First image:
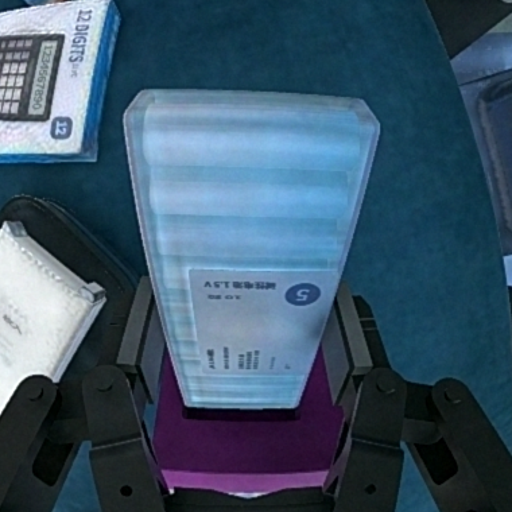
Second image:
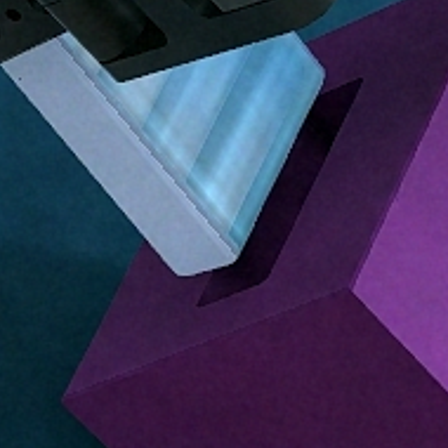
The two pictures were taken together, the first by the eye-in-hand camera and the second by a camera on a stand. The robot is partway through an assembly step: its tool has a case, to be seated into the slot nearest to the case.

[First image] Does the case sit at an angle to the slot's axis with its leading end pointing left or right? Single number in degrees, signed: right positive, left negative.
0
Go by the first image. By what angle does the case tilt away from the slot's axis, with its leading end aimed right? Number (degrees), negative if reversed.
0
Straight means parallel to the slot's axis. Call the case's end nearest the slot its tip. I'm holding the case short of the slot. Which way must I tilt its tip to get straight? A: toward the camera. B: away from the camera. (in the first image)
A
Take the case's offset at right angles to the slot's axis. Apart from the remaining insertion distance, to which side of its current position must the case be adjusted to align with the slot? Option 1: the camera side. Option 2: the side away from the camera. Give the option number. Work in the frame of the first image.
1
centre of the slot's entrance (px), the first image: [241, 403]
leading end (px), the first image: [241, 395]
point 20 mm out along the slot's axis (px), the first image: [241, 384]
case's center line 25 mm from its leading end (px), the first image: [241, 373]
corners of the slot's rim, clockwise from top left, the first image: [184, 384], [297, 386], [301, 420], [181, 418]
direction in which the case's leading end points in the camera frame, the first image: [-0.07, 0.80, 0.60]
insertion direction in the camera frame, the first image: [-0.07, 0.86, 0.51]
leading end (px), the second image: [256, 177]
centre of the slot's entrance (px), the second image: [281, 190]
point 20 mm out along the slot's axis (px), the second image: [214, 121]
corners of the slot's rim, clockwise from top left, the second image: [294, 105], [366, 75], [266, 281], [193, 310]
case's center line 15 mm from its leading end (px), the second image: [212, 122]
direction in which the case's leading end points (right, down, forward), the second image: [0.56, 0.69, 0.47]
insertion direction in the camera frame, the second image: [0.64, 0.66, 0.39]
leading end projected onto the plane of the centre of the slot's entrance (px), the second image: [272, 194]
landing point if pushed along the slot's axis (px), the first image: [241, 400]
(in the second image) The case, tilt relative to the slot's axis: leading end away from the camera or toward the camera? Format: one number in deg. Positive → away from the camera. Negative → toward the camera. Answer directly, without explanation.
+5
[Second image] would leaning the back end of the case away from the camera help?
yes
